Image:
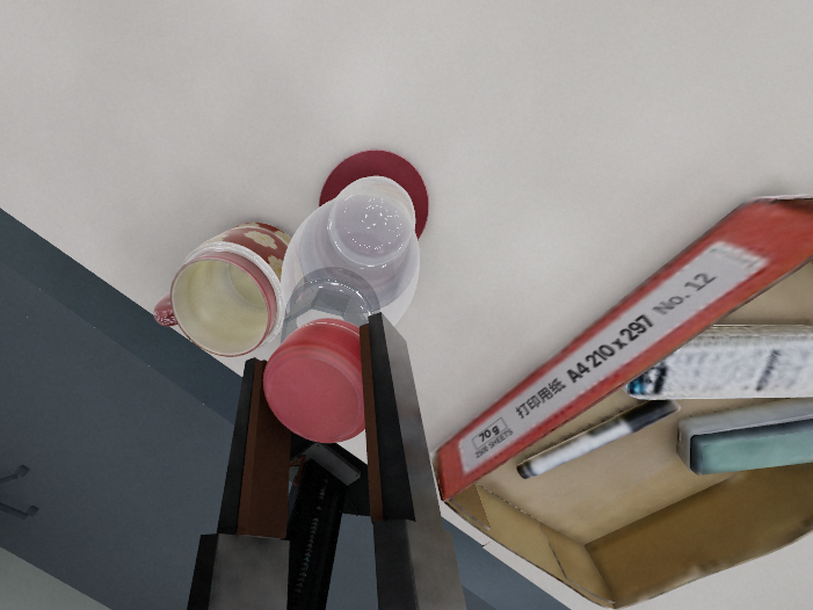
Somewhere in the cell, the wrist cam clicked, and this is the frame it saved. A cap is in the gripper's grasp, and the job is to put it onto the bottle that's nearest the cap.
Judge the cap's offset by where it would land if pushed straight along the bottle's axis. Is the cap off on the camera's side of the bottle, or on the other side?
the other side

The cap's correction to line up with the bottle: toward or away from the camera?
Toward

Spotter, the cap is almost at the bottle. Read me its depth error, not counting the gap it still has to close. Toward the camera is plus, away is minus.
-2.1 mm

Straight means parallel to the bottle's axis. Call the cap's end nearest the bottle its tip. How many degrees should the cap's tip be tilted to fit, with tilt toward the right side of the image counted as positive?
-8°

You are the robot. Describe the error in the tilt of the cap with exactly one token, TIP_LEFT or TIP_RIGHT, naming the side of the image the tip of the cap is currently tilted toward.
TIP_RIGHT

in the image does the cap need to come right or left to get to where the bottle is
left
